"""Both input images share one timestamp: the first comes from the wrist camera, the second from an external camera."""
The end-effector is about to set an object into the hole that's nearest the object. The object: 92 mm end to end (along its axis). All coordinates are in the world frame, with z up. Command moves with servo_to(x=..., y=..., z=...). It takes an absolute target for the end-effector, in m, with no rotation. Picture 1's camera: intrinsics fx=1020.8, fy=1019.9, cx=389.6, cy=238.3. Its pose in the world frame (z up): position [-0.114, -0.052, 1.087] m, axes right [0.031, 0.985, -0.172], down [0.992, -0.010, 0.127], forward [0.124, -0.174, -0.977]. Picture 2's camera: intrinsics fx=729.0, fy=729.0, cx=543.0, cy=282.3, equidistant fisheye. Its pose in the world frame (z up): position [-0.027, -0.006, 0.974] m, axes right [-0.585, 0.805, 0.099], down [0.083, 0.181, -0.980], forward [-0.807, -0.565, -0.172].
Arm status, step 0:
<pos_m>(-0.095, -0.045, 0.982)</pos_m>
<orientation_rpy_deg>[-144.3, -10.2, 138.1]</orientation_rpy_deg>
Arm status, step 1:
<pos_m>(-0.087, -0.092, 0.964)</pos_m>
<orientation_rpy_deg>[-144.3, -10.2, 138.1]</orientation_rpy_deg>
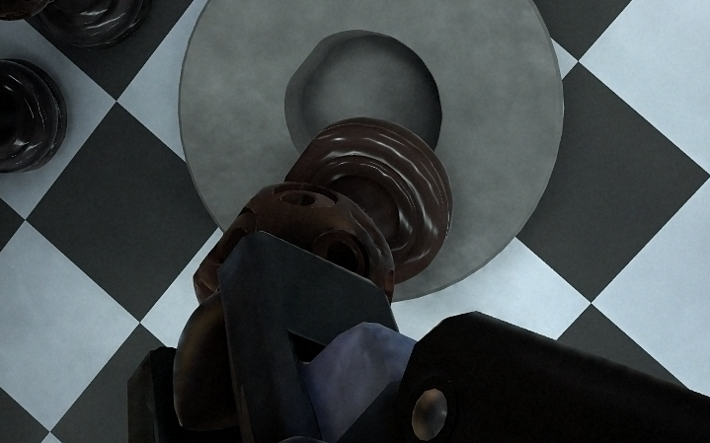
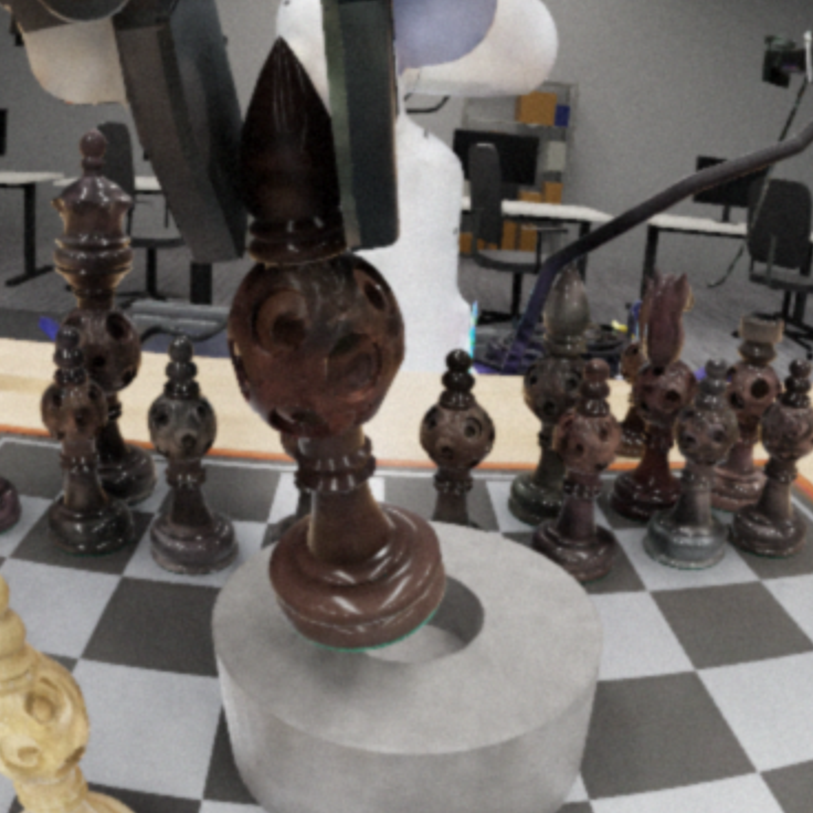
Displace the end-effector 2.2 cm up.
servo_to(x=-0.087, y=-0.092, z=0.986)

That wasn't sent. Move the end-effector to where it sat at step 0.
servo_to(x=-0.095, y=-0.045, z=0.982)
